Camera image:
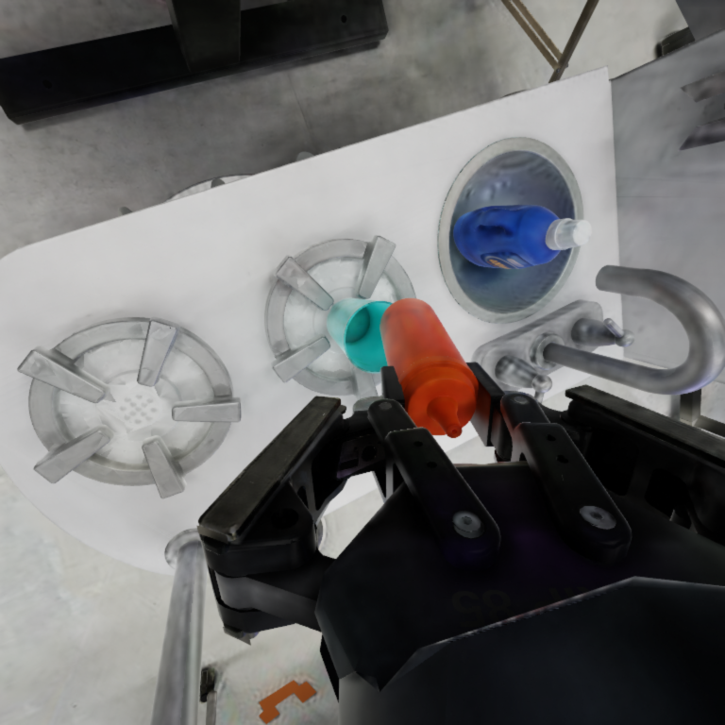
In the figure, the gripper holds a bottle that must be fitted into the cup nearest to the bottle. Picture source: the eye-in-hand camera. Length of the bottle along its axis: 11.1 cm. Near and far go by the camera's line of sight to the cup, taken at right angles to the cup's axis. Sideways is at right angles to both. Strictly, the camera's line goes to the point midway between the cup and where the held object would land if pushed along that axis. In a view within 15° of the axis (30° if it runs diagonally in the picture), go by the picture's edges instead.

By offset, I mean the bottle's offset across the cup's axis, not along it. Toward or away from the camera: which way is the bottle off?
Away from the camera
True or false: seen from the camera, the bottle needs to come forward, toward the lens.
True
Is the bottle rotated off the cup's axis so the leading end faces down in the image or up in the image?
up
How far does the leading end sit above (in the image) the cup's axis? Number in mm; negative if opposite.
15.4
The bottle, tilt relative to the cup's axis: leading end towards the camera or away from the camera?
away
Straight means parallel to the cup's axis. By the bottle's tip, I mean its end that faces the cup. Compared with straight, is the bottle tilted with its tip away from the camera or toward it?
It's tilted with its tip away from the camera.
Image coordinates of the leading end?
(408, 325)
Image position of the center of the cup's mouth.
(379, 338)
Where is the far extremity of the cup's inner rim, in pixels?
(406, 351)
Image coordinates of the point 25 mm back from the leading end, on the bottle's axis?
(414, 339)
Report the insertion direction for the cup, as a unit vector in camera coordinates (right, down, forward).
[-0.32, -0.27, 0.91]
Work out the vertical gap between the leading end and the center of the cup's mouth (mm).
15.7
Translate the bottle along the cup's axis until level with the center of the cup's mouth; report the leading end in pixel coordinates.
(397, 321)
